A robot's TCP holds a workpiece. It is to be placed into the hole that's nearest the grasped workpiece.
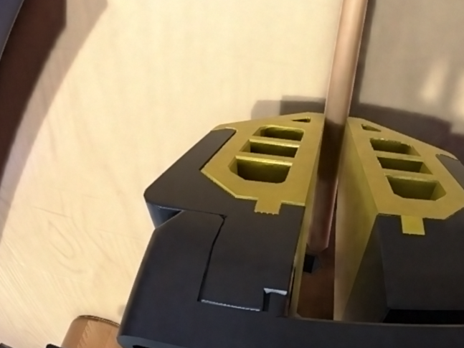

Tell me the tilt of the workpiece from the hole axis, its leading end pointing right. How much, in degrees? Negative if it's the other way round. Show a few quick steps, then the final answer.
Leading end at [317, 244]
50 mm back along its center line: [336, 116]
If it were straight, that would be at [346, 124]
The difference has a component of 12.0 px left
At about 3.48 px/mm, that's 12.0 / 3.48 = 3.4 mm
Its back end leans asin(3.4 / 50) = 4° that way, so its leading end points right
Answer: 4

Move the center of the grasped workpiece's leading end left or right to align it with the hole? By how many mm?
Left, 2.3 mm

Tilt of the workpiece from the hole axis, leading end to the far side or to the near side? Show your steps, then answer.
If it were straight, the workpiece would be seen about 43° from end-on
It's seen about 48° from end-on
Its back end leans 48 - 43 = 5° to the far side, so its leading end points to the near side
Answer: Near side

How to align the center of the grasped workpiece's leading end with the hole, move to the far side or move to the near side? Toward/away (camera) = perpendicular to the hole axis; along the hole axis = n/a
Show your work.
Leading end at [317, 244], hole at [306, 263]
Gap along the axis ≈ 4.9 mm
Pushed straight in, it lands at [315, 253]
Its miss has a component of 11.4 px to the far side
Scale that way ≈ 2.04 px/mm
Offset = 11.4 / 2.04 = 5.6 mm
Answer: Near side
